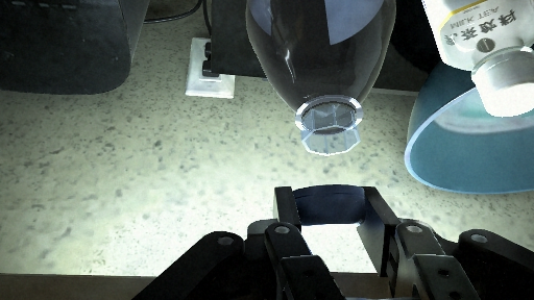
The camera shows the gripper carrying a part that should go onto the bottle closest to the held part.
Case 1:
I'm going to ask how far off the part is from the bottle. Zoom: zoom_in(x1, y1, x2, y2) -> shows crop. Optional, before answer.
zoom_in(270, 100, 440, 270)
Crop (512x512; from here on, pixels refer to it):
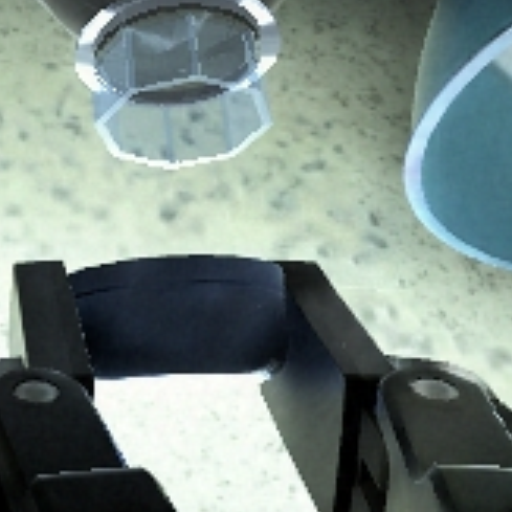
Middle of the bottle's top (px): [183, 125]

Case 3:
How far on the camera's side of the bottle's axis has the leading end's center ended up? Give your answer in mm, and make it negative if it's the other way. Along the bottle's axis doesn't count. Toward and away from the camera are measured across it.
-2

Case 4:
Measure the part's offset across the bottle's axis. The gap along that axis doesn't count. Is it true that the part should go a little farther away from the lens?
No
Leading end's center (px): [167, 277]
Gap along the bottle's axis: 24 mm
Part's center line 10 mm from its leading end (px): [172, 347]
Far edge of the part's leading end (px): [170, 296]
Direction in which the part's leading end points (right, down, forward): [-0.03, -0.96, 0.29]

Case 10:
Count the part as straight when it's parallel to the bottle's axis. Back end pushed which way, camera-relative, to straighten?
Toward the camera.

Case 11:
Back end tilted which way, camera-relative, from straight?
Away from the camera.
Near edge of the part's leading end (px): [163, 254]
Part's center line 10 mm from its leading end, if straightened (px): [172, 343]
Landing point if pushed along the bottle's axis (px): [155, 134]
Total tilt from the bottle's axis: 13°
